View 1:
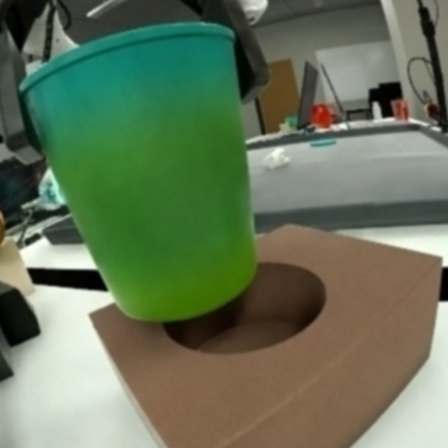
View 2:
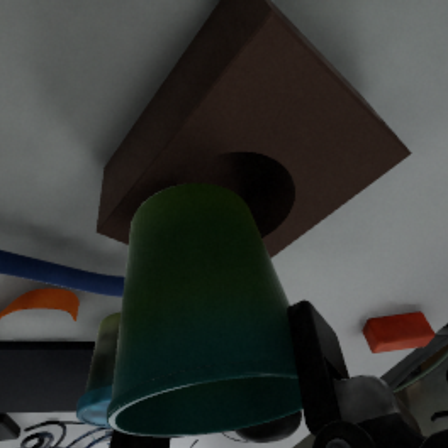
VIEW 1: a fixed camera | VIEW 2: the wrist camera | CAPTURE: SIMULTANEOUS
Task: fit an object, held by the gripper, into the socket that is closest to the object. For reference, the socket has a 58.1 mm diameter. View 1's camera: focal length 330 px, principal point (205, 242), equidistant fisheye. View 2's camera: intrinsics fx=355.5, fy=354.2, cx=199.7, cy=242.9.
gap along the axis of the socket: 9 mm
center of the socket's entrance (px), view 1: (242, 299)
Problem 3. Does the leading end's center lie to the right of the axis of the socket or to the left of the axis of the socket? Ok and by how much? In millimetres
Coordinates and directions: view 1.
left, 18 mm
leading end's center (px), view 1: (185, 279)
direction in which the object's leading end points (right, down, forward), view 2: [-0.13, -0.78, 0.61]
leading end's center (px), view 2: (191, 224)
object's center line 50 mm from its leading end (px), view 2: (207, 331)
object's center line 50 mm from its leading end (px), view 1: (146, 140)
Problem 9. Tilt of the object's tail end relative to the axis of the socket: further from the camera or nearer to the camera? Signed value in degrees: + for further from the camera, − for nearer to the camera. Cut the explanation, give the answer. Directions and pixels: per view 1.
-4
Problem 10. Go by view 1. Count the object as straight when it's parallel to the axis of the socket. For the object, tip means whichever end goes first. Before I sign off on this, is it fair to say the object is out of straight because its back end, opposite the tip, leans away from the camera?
No
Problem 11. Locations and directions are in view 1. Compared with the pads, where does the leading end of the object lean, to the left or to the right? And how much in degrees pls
0°
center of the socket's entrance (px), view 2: (232, 206)
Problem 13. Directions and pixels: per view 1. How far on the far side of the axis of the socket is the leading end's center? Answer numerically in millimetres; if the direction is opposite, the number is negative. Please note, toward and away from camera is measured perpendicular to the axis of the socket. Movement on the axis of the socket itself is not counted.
7
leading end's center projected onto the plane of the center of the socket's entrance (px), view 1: (191, 301)
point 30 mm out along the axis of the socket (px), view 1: (225, 217)
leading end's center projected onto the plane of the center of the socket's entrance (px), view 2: (189, 210)
